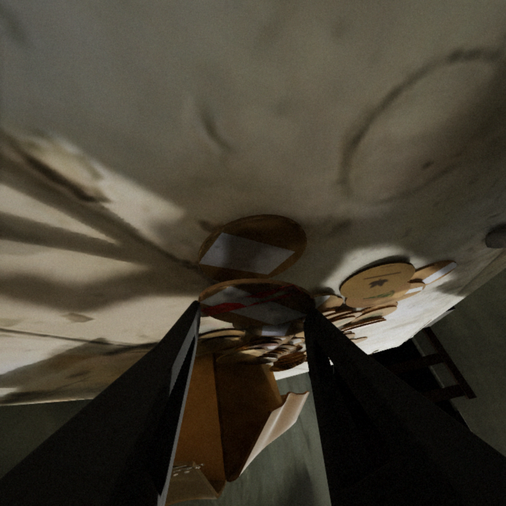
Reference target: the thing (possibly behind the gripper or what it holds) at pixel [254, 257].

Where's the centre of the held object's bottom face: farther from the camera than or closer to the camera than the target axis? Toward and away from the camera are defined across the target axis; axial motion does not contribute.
Farther

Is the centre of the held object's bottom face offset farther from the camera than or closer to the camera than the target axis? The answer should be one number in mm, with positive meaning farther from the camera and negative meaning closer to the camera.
9

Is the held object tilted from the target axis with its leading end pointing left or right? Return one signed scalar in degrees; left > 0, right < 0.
-13

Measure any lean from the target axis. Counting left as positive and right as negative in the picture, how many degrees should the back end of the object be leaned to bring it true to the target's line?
-13°
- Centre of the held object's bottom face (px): [256, 305]
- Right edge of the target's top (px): [307, 244]
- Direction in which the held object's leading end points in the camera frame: [0.03, -0.82, 0.56]
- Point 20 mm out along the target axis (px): [263, 292]
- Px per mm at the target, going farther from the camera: 1.1
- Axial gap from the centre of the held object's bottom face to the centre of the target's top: 21 mm
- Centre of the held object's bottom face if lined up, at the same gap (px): [264, 295]
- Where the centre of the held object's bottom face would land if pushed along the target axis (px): [247, 268]
